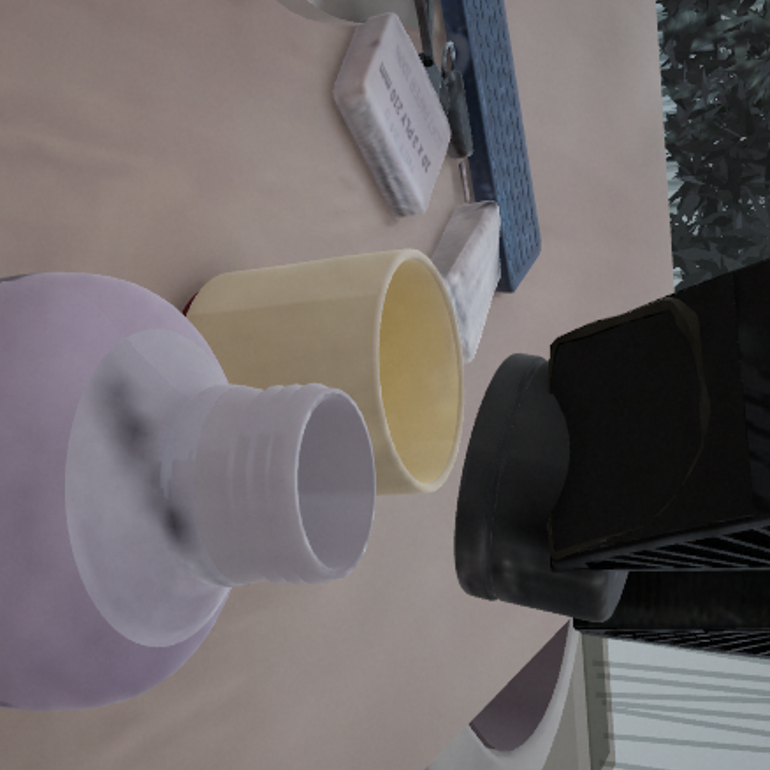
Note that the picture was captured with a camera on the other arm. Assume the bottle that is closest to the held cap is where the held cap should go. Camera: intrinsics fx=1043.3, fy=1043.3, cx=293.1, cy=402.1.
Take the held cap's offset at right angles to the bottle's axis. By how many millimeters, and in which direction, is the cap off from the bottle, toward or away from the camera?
8 mm away from the camera
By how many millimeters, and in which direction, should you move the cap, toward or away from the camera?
8 mm toward the camera
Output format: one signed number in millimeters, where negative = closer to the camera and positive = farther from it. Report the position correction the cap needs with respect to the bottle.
-8
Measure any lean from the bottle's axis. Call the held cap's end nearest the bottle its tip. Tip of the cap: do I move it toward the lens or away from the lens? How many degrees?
Away from the lens, 4°
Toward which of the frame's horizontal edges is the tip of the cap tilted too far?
Toward the top edge
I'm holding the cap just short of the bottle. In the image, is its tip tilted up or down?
Up
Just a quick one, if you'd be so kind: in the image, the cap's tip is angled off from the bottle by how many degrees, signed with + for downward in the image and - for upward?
-13°
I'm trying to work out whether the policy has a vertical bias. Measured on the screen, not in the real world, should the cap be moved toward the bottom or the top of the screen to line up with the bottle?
Bottom
